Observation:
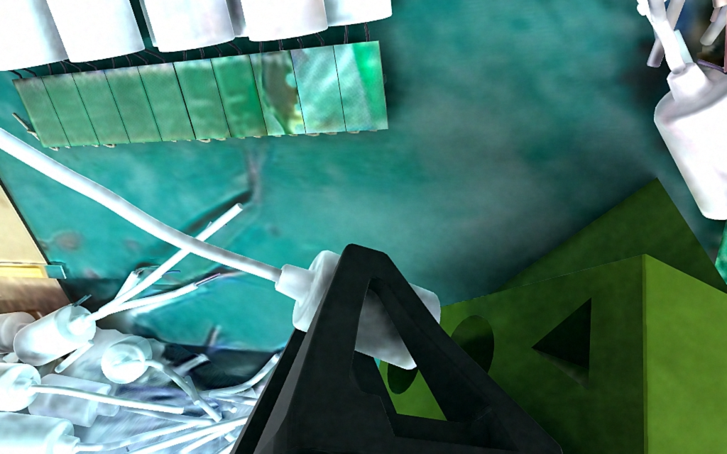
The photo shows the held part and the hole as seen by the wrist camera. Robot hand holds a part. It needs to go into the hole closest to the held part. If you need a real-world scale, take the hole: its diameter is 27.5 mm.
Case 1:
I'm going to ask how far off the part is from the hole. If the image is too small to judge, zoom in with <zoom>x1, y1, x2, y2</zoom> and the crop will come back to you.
<zoom>130, 34, 550, 454</zoom>
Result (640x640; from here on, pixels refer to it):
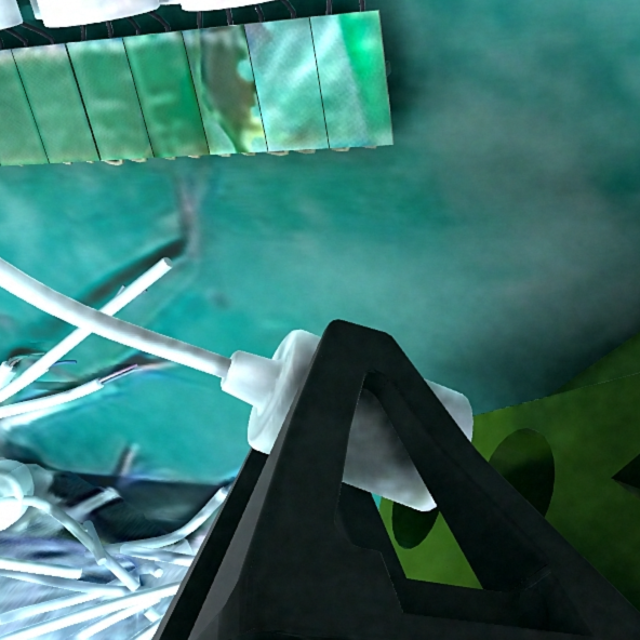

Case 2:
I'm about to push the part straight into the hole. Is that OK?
No. Swing the part's tail end 4° toward the camera, pivoting on its leading end. Shift the part 2 mm down in the image and 3 mm toward the camera. Then push it straight in.
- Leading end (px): [440, 451]
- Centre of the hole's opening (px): [513, 487]
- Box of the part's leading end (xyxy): [410, 393, 474, 511]
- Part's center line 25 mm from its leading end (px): [339, 412]
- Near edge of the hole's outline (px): [550, 501]
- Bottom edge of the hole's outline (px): [495, 549]
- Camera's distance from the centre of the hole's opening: 17.5 cm
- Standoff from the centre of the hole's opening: 19 mm
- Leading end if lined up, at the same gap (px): [444, 463]
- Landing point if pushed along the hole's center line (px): [509, 475]
